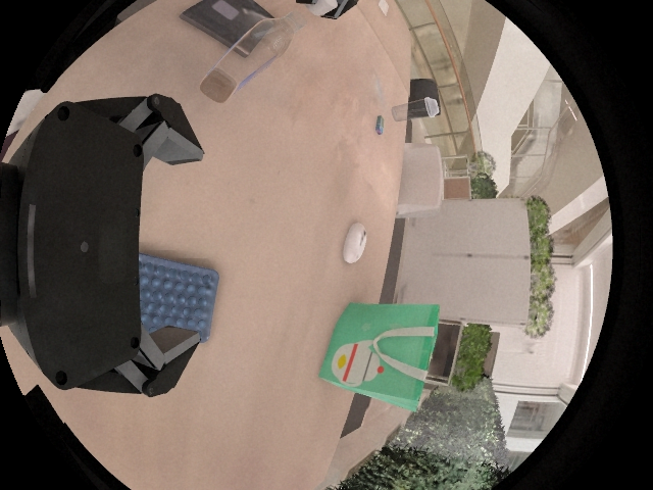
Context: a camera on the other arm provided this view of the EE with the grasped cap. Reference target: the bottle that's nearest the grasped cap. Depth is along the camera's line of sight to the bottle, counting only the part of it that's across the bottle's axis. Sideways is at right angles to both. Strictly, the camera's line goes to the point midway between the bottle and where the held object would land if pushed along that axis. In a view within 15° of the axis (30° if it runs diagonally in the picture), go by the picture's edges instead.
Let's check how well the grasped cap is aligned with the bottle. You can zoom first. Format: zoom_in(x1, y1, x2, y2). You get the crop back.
zoom_in(270, 0, 380, 110)
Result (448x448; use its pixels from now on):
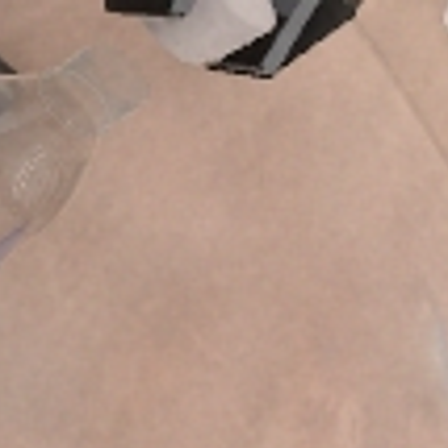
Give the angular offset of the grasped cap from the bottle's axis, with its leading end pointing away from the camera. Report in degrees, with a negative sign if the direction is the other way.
0
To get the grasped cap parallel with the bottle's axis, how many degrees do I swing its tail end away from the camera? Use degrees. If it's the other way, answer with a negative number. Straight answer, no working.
0
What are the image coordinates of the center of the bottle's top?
[115, 76]
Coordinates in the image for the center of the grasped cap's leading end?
[171, 27]
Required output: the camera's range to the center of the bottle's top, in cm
32.4 cm
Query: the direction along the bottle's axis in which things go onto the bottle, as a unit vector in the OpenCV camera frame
[-0.78, -0.02, 0.62]
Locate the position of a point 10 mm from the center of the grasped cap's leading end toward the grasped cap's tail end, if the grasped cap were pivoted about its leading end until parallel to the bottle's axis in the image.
[199, 10]
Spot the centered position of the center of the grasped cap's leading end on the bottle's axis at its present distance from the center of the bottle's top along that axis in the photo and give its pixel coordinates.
[179, 36]
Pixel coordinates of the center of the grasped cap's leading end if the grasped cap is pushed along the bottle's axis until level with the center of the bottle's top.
[106, 67]
